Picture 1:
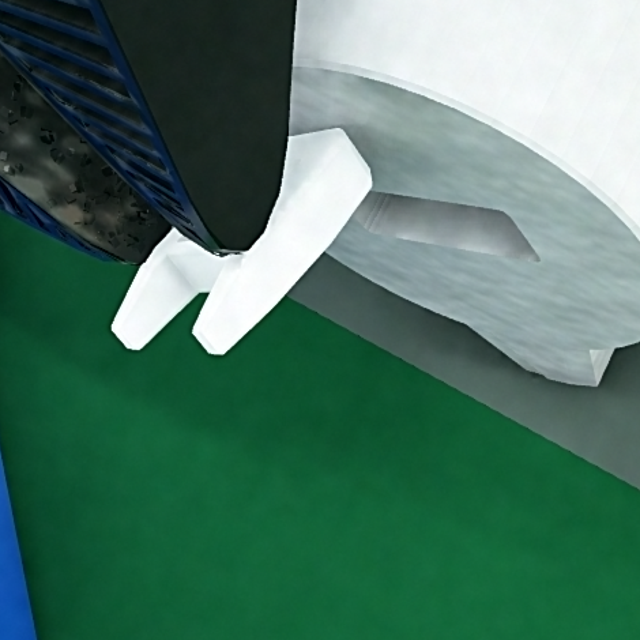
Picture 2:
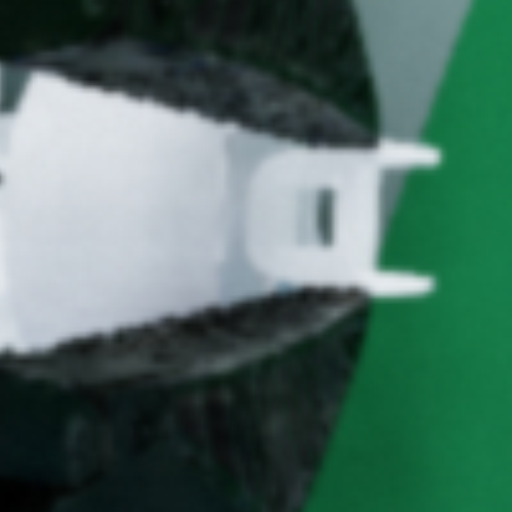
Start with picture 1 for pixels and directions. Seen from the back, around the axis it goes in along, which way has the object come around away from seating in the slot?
Counterclockwise
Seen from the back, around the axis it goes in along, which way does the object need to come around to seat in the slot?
Clockwise
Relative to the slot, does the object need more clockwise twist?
Yes.
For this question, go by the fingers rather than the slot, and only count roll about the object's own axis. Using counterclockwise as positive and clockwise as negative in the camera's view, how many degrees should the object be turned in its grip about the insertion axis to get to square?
+2°
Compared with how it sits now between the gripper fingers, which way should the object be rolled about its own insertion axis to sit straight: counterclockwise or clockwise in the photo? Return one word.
counterclockwise
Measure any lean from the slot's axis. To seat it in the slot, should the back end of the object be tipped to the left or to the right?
right
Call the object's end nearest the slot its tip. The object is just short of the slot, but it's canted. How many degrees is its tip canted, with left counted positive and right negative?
-14°
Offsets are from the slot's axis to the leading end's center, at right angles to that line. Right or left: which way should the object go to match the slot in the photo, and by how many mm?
Right, 14.4 mm
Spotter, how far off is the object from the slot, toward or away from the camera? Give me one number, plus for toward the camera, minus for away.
+7.0 mm
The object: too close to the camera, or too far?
Too close
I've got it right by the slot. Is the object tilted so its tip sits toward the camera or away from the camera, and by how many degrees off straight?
Tip away from the camera, 8°
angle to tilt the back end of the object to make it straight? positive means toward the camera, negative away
-8°
